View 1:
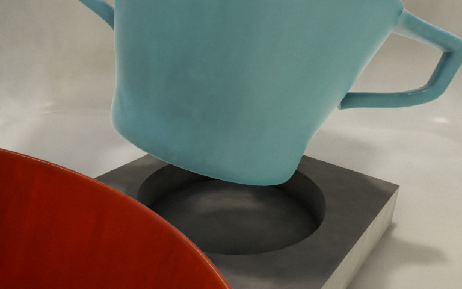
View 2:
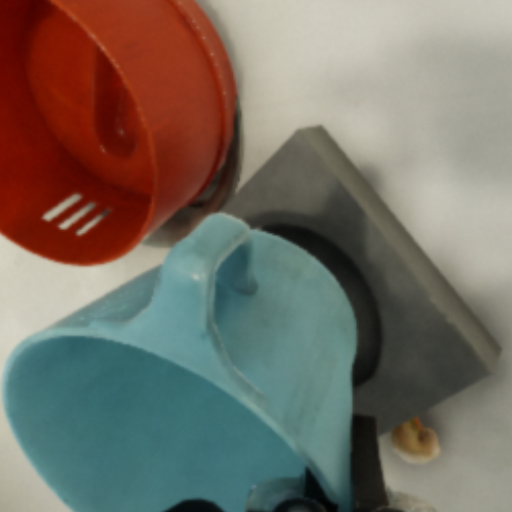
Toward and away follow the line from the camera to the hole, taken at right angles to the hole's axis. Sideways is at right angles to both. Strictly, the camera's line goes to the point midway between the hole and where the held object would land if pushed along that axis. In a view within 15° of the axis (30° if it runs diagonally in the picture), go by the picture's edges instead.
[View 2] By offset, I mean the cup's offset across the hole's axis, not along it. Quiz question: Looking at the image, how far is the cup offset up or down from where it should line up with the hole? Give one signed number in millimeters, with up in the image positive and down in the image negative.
+9 mm
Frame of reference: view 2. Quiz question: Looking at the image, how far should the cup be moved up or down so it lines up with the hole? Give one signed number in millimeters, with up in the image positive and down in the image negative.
-9 mm
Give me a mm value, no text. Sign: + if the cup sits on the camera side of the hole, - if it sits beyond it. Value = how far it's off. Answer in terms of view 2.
8
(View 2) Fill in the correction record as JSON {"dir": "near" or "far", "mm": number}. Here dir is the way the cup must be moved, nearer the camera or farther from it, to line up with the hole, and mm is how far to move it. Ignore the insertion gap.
{"dir": "far", "mm": 8}
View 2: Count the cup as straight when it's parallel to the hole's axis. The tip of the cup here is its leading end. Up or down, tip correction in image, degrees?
Down 19°
